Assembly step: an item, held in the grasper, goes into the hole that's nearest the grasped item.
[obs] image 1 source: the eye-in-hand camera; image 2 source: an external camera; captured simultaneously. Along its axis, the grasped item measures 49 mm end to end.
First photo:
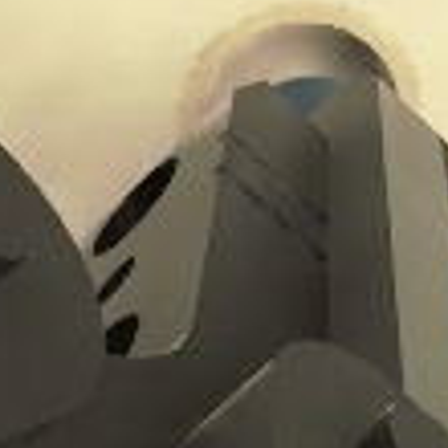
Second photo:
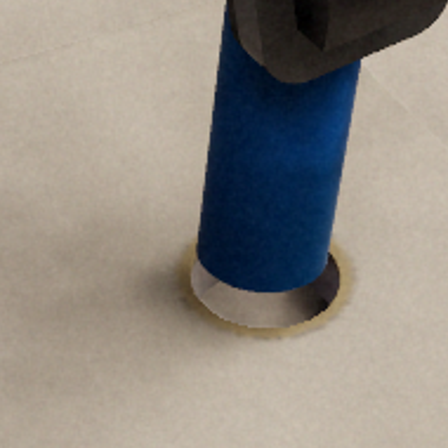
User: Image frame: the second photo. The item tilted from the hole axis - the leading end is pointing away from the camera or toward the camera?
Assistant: Toward
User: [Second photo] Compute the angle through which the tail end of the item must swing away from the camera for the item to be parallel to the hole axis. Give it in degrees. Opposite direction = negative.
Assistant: -8.0
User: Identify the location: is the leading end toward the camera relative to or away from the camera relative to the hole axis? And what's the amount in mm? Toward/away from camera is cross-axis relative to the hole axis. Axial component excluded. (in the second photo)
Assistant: Toward, 2.3 mm
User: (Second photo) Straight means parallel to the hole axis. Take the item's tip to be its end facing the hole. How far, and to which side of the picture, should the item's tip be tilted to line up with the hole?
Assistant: 5.1° to the right
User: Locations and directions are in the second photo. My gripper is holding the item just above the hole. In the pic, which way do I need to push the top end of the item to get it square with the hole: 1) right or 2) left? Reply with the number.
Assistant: 2
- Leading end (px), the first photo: (309, 167)
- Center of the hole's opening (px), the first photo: (300, 119)
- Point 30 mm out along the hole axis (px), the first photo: (360, 289)
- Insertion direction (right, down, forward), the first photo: [-0.14, -0.23, 0.96]
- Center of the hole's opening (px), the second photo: (265, 274)
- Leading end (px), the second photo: (261, 257)
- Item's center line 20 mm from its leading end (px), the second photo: (281, 110)
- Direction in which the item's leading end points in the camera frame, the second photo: [-0.08, 0.85, 0.53]
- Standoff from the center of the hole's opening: 4.9 mm
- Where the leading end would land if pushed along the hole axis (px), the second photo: (260, 287)
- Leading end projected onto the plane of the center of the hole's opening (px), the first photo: (301, 144)
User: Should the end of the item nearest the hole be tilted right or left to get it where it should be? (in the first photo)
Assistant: right
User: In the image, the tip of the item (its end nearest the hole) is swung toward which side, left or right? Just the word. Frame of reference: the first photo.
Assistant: left
